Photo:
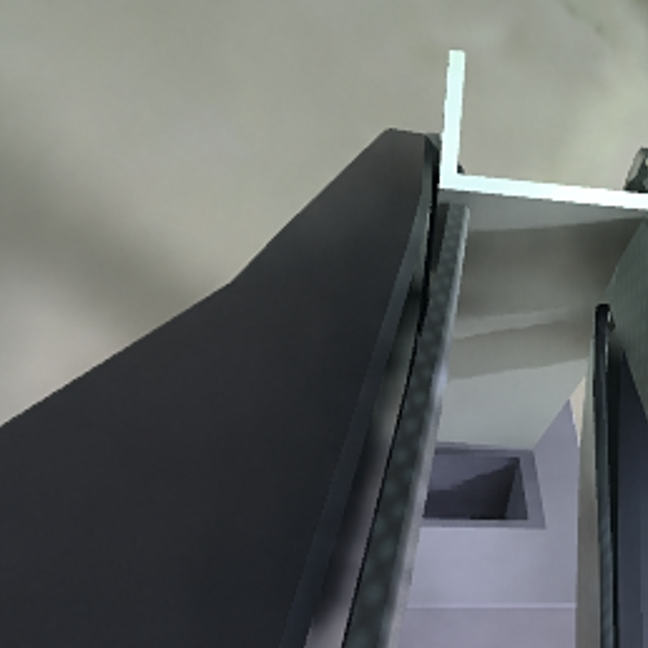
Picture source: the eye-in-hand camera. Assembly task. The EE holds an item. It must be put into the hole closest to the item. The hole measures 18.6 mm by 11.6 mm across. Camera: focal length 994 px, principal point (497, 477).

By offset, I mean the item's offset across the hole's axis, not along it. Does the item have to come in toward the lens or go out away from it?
in

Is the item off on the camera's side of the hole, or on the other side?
the other side

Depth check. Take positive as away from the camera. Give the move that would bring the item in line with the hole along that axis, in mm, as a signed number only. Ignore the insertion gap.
-7.1

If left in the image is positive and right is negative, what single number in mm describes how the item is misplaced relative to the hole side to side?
-0.8 mm

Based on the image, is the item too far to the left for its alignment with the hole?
No

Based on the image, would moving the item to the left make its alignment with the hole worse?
No

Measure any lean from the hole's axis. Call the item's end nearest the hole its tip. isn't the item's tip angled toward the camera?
no

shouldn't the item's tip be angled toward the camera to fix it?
yes

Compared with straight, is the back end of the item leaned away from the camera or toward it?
Toward the camera

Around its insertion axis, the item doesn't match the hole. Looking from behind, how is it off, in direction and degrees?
Clockwise by 5°

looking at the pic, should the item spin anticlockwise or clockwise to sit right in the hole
anticlockwise
